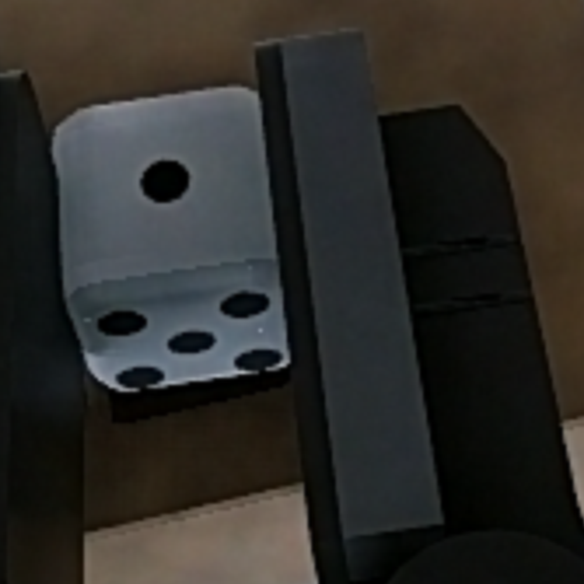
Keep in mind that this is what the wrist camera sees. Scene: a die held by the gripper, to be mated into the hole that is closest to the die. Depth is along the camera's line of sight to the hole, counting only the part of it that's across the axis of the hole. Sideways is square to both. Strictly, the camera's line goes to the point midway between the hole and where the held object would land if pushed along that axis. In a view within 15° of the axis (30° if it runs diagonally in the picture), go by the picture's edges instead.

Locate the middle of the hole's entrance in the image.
(186, 309)
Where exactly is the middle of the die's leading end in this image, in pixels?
(196, 292)
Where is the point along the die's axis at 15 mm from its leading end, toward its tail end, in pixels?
(165, 183)
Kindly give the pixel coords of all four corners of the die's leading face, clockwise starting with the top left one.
(85, 216), (288, 186), (312, 373), (99, 404)
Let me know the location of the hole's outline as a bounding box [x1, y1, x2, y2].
[68, 193, 312, 432]
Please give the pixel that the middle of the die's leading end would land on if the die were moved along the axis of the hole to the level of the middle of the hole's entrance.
(215, 340)
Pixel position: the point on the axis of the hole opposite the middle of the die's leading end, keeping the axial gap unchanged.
(166, 260)
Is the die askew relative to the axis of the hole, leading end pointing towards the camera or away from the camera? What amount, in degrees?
Away, 4.4°
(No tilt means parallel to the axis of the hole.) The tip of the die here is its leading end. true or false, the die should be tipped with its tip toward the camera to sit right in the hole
true
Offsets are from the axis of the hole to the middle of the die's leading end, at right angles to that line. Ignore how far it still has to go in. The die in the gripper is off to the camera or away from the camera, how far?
To the camera, 3 mm.
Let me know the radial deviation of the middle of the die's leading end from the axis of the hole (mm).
4 mm
